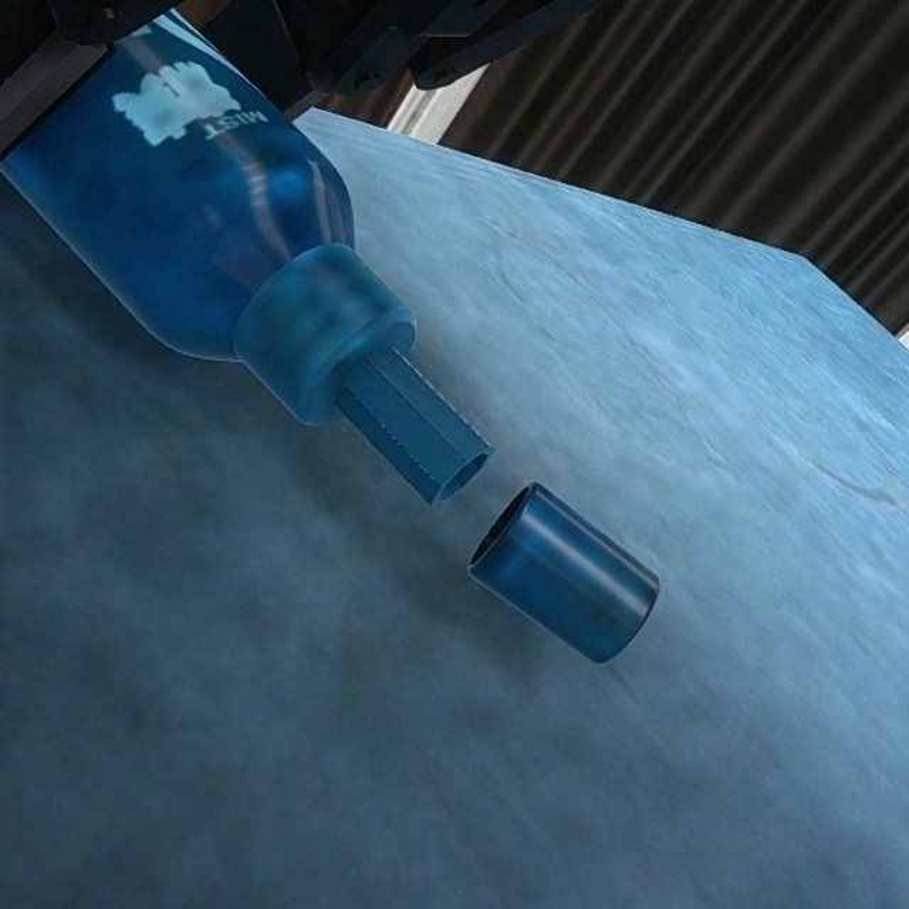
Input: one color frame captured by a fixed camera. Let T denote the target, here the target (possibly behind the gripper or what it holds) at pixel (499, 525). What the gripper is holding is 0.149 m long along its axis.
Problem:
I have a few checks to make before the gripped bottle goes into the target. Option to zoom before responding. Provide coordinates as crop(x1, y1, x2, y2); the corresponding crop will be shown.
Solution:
crop(140, 150, 660, 670)
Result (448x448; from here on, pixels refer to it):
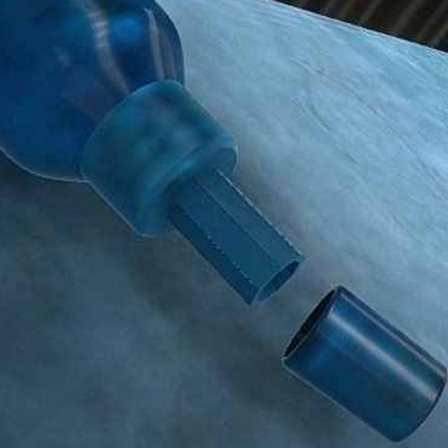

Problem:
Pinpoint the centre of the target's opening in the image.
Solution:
[309, 323]

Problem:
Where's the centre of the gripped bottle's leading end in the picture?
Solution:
[278, 281]

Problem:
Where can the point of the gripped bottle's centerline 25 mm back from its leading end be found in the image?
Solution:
[185, 186]

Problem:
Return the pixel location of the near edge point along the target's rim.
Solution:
[312, 326]

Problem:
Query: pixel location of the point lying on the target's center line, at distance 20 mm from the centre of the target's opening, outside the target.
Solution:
[220, 257]

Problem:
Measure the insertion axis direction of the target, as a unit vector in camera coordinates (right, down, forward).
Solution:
[0.80, 0.60, 0.03]

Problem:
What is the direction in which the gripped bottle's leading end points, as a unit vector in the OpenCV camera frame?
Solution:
[0.68, 0.70, -0.23]

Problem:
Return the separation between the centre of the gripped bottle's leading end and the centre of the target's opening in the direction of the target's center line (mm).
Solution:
9

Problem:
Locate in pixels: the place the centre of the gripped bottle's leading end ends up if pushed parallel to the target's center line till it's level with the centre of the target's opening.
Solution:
[318, 311]

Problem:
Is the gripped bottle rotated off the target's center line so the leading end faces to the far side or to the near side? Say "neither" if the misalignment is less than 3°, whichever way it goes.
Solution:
Near side

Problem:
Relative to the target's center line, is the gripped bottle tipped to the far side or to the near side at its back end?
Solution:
Far side

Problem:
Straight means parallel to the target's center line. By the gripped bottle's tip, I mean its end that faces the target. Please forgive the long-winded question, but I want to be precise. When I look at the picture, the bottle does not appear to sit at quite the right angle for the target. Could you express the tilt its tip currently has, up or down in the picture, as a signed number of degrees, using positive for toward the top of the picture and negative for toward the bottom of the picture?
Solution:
-9.2°

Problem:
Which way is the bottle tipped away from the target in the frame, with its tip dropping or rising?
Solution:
dropping
